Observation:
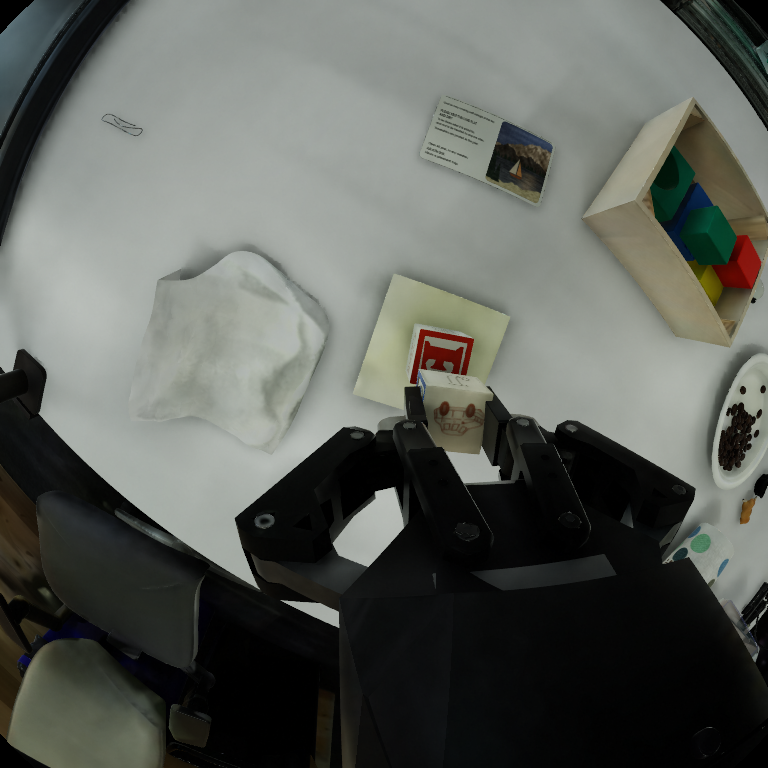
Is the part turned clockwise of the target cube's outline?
No.
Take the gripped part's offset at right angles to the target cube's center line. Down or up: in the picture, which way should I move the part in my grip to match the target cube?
up
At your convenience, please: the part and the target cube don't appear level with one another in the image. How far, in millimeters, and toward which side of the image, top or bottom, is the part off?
Toward the bottom, 19 mm
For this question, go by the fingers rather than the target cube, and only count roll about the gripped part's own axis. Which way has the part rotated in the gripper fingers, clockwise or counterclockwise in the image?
Clockwise
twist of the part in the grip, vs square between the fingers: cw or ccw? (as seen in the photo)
cw
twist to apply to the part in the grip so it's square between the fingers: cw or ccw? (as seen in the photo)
ccw
